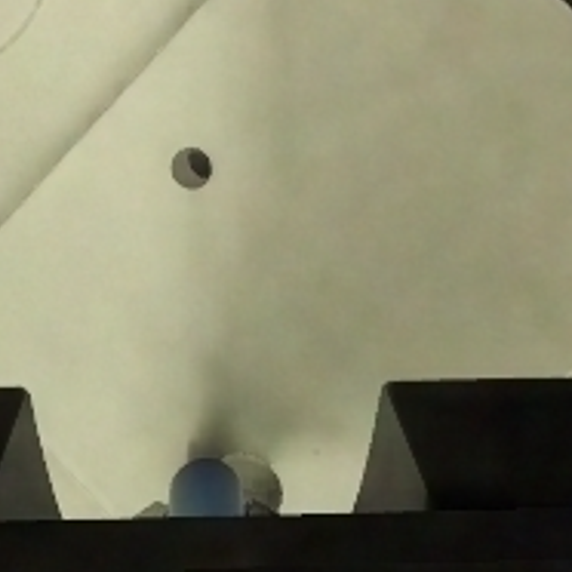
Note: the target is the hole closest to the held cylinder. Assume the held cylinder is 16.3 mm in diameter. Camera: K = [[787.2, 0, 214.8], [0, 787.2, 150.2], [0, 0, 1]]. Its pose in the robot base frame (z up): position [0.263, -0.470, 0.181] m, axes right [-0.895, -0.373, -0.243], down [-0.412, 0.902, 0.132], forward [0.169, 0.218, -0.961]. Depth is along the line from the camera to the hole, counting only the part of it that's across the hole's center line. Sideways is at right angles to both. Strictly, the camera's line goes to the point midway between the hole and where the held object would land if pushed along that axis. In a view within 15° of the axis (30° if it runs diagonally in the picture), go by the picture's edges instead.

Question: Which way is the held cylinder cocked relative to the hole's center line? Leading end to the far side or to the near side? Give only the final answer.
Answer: Far side
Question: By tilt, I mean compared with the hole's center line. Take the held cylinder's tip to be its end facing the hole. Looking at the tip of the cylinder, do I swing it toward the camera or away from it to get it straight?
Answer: Toward
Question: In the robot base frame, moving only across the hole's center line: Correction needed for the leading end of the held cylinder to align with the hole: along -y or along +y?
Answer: -y
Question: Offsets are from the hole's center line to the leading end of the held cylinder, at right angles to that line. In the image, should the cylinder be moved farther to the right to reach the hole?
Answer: Yes
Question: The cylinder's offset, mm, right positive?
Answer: -7.6 mm
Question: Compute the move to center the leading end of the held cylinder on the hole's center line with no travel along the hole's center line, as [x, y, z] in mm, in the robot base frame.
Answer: [-7.5, -3.1, 0.0]
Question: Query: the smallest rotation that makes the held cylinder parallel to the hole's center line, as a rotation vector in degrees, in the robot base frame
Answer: [-13, 11, 0]
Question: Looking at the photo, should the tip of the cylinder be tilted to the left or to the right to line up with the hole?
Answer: To the right.
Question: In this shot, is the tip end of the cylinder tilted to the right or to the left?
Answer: It's tilted to the left.
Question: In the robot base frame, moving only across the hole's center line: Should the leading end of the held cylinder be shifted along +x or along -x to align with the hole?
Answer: -x
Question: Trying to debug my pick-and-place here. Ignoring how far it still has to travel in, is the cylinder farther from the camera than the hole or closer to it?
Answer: Farther
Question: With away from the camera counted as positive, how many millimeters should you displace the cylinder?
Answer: -2.9 mm
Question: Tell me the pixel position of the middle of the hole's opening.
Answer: (244, 489)
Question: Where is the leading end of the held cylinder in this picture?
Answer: (205, 493)
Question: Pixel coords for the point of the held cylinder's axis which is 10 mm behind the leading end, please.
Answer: (206, 514)
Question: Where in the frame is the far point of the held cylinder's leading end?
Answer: (193, 528)
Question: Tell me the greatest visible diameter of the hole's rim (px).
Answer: 77
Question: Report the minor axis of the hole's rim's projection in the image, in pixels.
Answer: 66
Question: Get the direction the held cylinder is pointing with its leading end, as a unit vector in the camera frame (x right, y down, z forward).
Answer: [-0.02, -0.01, 1.00]
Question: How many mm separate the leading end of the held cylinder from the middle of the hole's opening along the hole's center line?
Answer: 3.6 mm
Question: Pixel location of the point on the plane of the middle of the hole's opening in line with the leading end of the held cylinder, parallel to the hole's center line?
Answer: (209, 484)
